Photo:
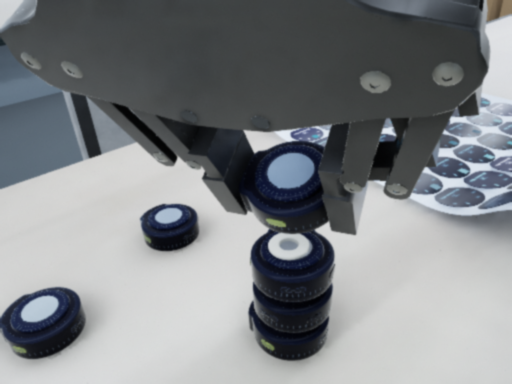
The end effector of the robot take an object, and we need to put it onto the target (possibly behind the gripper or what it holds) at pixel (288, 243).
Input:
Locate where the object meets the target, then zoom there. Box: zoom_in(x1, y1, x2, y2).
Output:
zoom_in(250, 140, 410, 300)
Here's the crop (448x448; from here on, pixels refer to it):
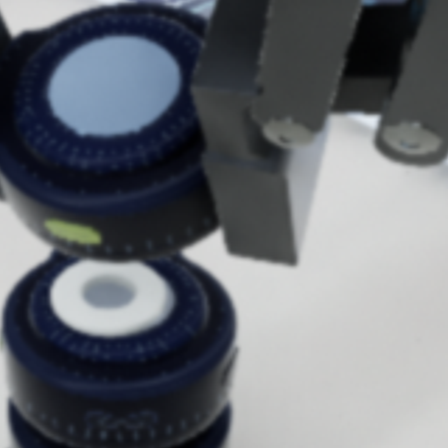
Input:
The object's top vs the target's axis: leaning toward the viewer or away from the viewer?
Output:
toward
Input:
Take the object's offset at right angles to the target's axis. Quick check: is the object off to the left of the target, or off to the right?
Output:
It's off to the right.
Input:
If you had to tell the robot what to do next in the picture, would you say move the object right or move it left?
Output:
I'd say move it left.
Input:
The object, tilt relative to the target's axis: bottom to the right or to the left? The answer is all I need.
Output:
right
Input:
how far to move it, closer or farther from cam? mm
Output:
farther, 1.4 mm
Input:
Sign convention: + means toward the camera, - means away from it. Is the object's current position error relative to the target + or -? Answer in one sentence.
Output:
The error is +.
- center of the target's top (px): [108, 289]
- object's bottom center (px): [122, 154]
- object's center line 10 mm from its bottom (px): [108, 96]
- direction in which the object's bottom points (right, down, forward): [0.22, 0.62, 0.75]
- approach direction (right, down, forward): [0.06, 0.85, 0.52]
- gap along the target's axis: 20.4 mm
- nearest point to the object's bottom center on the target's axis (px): [105, 148]
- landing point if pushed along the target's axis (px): [124, 297]
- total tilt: 21°
